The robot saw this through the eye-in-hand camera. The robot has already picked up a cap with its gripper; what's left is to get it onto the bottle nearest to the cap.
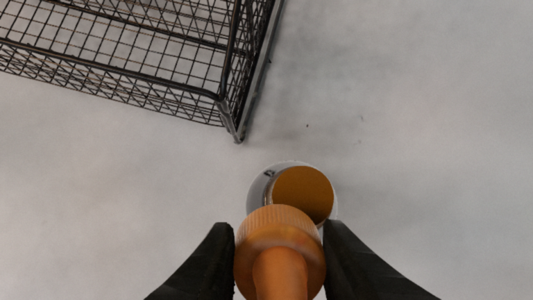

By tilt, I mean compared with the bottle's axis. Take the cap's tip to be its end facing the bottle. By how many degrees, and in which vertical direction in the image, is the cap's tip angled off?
21° up
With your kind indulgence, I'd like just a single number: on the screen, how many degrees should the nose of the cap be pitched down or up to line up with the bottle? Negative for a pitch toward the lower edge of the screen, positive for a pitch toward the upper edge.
-21°
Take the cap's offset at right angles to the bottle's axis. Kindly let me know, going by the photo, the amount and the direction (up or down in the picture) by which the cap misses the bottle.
Down, 18.5 mm
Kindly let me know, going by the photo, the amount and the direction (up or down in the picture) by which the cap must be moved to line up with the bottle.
Up, 18.5 mm
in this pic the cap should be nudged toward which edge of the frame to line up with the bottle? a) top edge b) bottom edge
a
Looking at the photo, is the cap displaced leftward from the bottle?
Yes
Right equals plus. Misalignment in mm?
-10.8 mm
